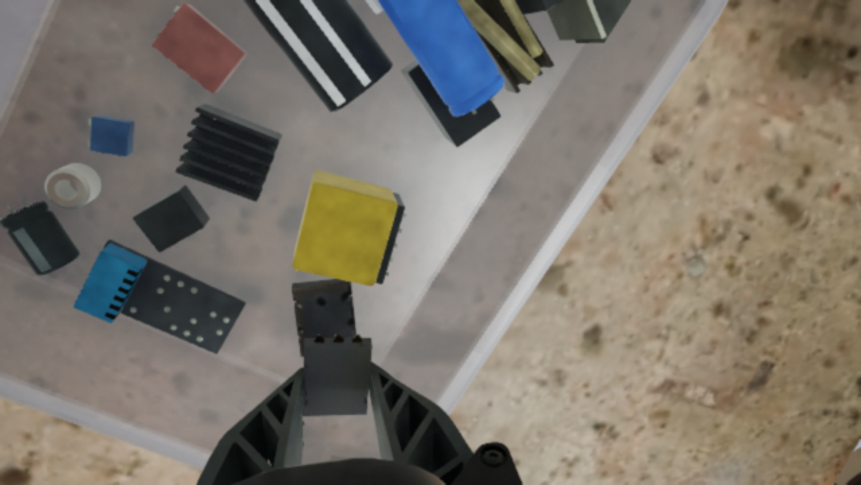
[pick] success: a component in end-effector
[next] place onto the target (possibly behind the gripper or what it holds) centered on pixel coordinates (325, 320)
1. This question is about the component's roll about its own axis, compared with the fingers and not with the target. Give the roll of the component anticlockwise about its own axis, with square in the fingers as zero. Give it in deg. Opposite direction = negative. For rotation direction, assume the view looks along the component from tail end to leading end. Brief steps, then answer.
Across its leading end, its midline runs from (303, 372) to (368, 371)
Square in the fingers, that would run from (303, 375) to (368, 369)
So it's rolled about 6° clockwise
Final answer: -6

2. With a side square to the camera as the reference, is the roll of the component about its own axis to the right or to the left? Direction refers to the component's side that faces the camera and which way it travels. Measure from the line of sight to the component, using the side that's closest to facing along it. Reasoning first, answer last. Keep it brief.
Across its leading end, its midline runs from (303, 372) to (368, 371)
Square to the camera, that would run from (303, 374) to (368, 370)
So it's rolled about 4° to the right
Final answer: right

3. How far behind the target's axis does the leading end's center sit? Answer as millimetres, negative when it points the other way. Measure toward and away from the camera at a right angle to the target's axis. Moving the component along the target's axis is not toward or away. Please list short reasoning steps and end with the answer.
Leading end at (336, 372), target at (325, 320)
Gap along the axis ≈ 22.6 mm
Pushed straight on, it lands at (336, 338)
Its miss has a component of 17.9 px away from the viewer
Scale that way ≈ 2.67 px/mm
Offset = 17.9 / 2.67 = 6.7 mm
Final answer: 6.7

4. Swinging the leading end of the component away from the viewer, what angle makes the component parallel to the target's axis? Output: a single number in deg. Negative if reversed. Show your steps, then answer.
Leading end at (336, 372)
10 mm back along its center line: (337, 393)
If it were straight, that would be at (336, 390)
The difference has a component of 3.8 px away from the viewer
At about 3.01 px/mm, that's 3.8 / 3.01 = 1.3 mm
Its tail end leans asin(1.3 / 10) = 7° that way, so its leading end points toward the viewer
Final answer: 7

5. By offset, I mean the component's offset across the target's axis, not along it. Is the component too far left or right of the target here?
right

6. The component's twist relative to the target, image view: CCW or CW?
CW

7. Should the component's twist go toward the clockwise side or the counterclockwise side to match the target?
counterclockwise
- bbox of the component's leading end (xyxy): [303, 337, 371, 406]
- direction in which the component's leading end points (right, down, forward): [-0.16, -0.43, 0.89]
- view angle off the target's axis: 26 degrees
